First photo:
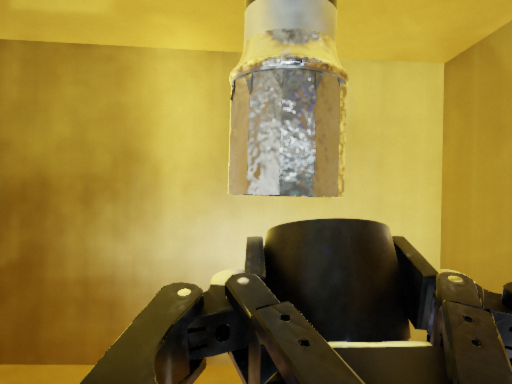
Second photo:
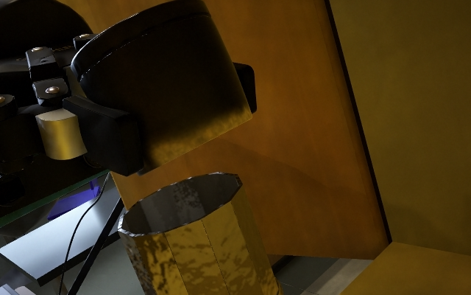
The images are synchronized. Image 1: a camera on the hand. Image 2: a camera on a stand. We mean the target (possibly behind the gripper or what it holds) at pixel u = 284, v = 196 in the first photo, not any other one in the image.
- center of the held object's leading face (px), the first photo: (326, 230)
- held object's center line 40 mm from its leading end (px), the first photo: (332, 330)
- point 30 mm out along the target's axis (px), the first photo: (282, 265)
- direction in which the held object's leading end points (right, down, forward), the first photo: [-0.01, -0.96, 0.28]
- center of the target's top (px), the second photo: (180, 201)
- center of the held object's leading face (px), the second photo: (196, 147)
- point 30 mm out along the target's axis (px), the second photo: (151, 128)
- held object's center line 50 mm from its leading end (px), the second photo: (139, 35)
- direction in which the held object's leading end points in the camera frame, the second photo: [0.45, 0.89, 0.04]
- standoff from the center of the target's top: 14.1 mm
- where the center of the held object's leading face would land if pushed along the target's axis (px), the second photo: (208, 179)
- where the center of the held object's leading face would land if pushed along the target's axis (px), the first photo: (327, 197)

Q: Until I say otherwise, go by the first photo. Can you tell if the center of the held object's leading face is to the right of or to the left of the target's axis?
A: right

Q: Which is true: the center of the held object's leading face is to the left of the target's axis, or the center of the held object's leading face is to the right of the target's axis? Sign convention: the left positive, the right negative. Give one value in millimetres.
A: -18.2

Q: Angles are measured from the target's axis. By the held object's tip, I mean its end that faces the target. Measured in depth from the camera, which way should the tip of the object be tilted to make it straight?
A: Toward the camera

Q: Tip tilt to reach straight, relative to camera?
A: 14.5° toward the camera.

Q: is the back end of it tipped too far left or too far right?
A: right

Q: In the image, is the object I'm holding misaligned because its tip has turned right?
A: No
